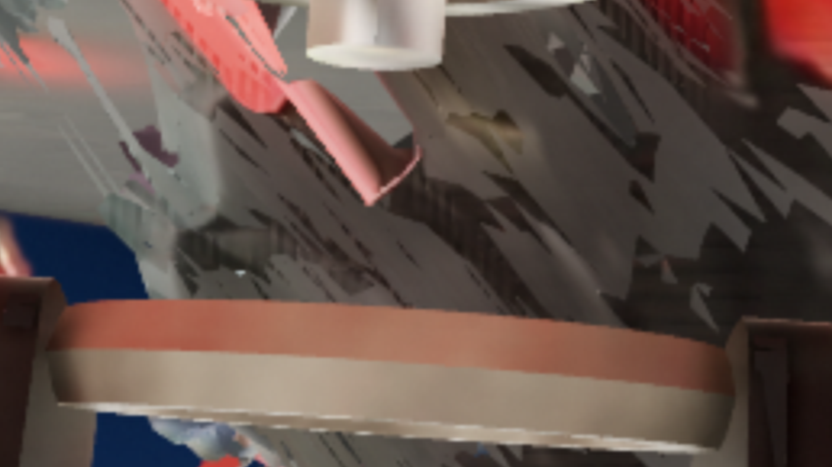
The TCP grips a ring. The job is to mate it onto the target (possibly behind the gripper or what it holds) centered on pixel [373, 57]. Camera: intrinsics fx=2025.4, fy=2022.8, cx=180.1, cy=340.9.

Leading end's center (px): (390, 334)
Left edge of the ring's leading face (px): (53, 311)
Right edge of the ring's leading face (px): (737, 357)
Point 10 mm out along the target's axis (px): (363, 224)
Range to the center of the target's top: 12.2 cm
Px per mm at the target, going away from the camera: 3.1
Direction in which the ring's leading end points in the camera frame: [0.07, -1.00, 0.06]
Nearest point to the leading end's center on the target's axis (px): (356, 332)
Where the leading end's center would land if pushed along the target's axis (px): (408, 57)
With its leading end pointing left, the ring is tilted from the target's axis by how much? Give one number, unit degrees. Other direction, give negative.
0
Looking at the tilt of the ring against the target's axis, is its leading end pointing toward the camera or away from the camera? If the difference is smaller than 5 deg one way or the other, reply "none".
none
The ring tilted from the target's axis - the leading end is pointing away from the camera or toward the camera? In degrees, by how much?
Away, 1 deg
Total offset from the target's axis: 2 mm
